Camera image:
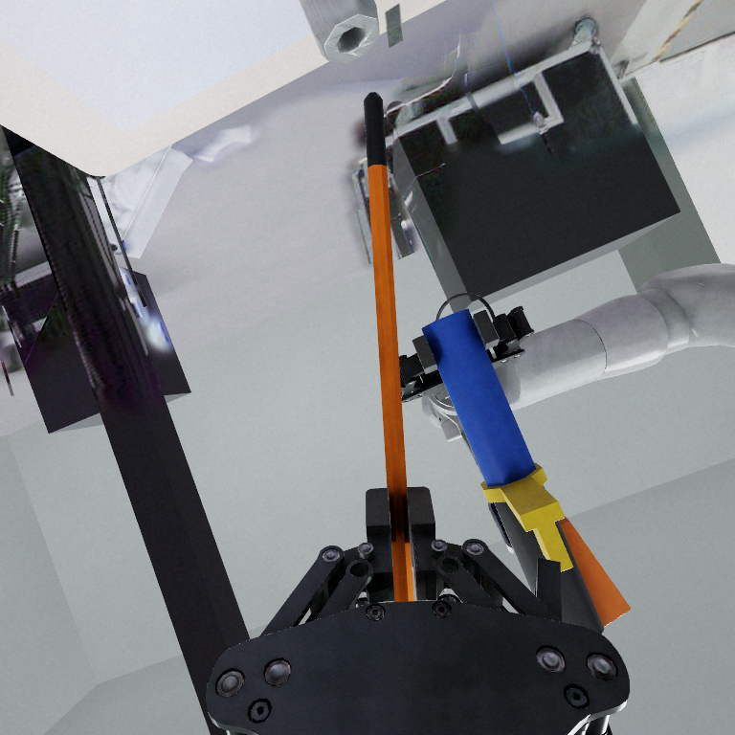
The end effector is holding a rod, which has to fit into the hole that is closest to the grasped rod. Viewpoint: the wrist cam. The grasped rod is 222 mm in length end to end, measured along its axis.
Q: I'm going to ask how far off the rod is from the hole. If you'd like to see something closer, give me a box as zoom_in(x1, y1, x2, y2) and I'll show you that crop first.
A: zoom_in(280, 0, 490, 210)
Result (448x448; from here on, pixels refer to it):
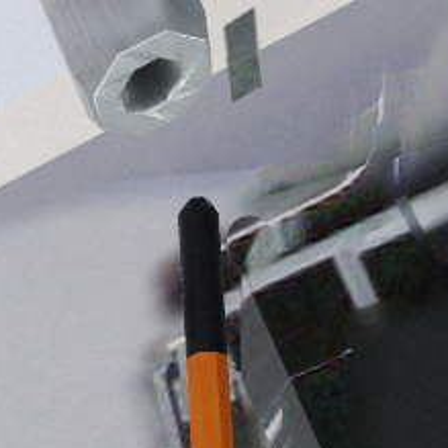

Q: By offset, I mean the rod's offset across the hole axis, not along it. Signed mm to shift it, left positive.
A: -1 mm

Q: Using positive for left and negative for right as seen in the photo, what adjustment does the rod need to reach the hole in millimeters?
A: -1 mm

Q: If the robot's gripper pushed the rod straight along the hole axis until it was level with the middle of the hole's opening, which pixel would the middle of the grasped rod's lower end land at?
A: [148, 89]

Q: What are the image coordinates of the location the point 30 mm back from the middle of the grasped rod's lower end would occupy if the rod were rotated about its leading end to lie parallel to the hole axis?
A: [264, 361]

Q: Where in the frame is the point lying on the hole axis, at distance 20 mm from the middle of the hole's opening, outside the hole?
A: [197, 190]

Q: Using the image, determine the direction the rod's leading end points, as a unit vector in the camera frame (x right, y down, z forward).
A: [-0.06, -1.00, 0.04]

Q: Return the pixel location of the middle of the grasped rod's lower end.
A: [197, 203]

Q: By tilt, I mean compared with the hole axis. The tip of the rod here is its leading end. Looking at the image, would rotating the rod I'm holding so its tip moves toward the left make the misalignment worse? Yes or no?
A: No

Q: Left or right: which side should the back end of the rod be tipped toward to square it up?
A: Right

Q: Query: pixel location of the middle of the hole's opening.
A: [153, 87]

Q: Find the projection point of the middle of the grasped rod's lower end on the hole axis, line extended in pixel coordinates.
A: [202, 200]

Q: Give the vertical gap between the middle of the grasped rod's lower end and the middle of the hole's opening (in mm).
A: 22 mm

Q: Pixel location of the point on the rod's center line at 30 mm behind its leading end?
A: [207, 374]
